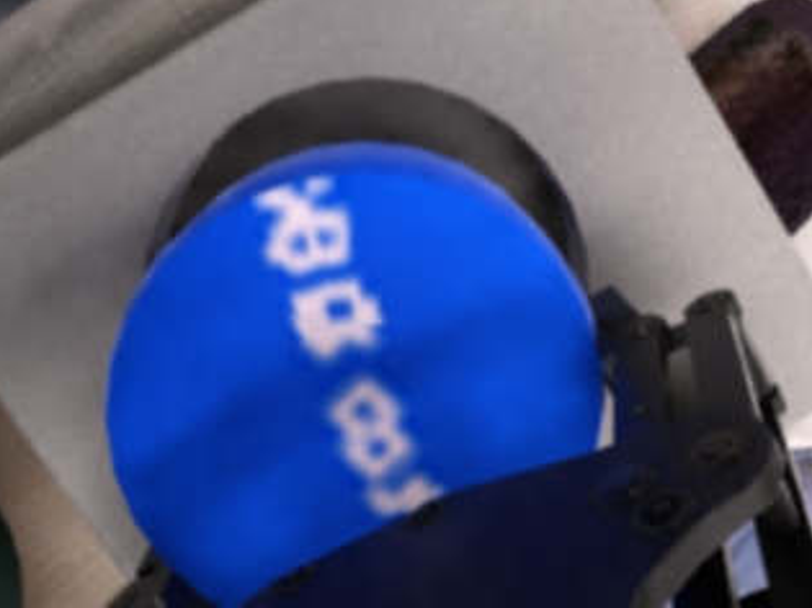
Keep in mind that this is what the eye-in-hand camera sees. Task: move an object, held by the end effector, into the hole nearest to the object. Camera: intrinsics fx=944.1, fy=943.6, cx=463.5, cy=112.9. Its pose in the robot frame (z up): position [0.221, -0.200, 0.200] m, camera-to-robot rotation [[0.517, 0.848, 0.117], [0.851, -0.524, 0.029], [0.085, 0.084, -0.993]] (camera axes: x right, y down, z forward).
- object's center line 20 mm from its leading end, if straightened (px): [361, 395]
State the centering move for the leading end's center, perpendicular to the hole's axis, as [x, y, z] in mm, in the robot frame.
[-6.4, 5.1, 0.0]
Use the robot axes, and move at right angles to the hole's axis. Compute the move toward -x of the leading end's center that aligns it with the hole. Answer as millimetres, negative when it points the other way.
6.4
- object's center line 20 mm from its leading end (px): [361, 399]
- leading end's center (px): [364, 351]
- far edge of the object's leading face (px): [353, 552]
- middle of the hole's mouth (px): [370, 300]
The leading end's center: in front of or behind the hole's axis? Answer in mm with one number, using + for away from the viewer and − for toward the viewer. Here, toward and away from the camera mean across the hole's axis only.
8.1
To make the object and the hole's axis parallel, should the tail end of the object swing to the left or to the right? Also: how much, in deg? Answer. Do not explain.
0.0 degrees
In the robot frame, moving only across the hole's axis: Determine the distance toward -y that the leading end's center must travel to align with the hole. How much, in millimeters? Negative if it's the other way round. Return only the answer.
-5.1
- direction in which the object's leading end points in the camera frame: [-0.08, -0.12, 0.99]
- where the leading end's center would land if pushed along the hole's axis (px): [364, 346]
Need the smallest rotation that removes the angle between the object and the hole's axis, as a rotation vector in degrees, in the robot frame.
[-1, -2, 0]
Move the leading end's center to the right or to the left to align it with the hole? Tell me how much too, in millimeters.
right, 0.5 mm
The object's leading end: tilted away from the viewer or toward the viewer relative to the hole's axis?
toward
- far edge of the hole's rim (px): [358, 516]
